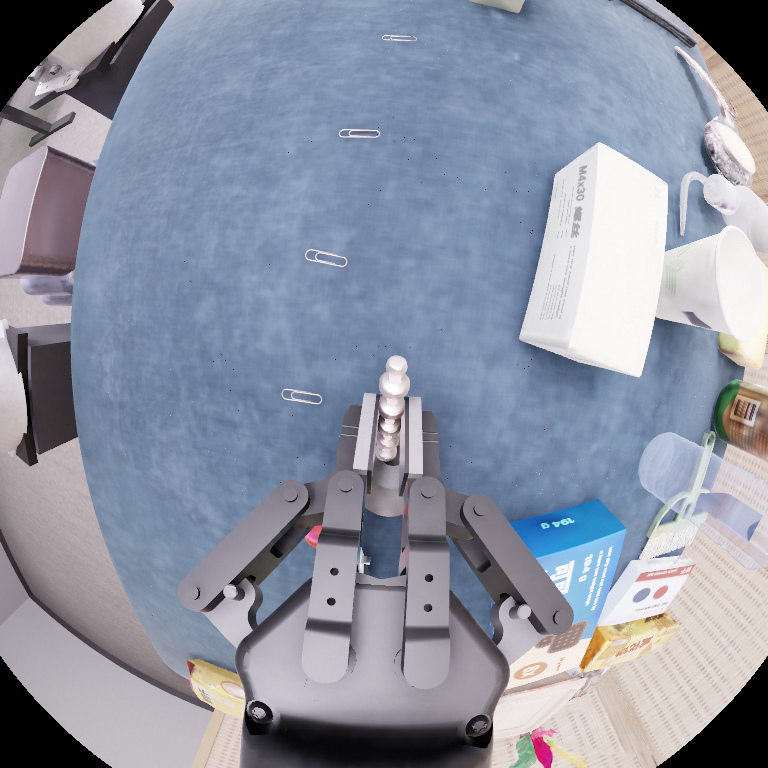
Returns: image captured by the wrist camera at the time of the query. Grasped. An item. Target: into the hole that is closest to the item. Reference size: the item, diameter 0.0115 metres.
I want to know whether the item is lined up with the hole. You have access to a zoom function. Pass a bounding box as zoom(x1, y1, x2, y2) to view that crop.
zoom(330, 360, 450, 480)
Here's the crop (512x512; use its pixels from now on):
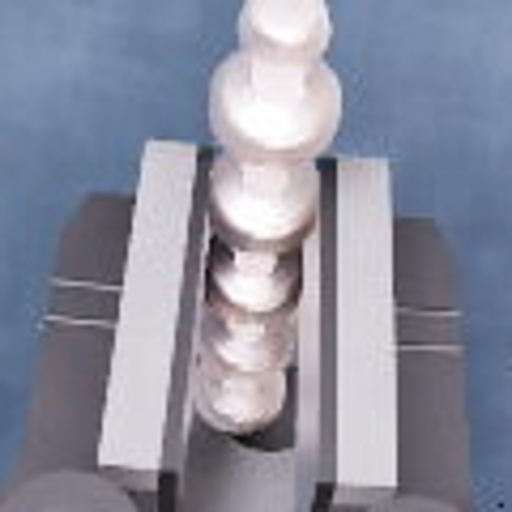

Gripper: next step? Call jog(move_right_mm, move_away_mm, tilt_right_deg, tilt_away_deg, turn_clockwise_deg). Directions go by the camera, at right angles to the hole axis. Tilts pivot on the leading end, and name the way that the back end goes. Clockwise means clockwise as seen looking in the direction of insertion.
jog(4.2, 1.7, -1, 12, 0)

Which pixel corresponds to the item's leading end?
(238, 394)

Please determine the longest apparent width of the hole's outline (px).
110

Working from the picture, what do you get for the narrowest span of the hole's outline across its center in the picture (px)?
90

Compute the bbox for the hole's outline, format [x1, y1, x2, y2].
[214, 360, 324, 451]

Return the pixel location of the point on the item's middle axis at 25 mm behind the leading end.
(248, 308)

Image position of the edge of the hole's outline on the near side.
(264, 451)

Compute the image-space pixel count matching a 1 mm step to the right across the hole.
7.6

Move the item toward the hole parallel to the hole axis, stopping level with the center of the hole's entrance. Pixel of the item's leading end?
(236, 412)

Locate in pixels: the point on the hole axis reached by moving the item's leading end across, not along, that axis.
(271, 387)
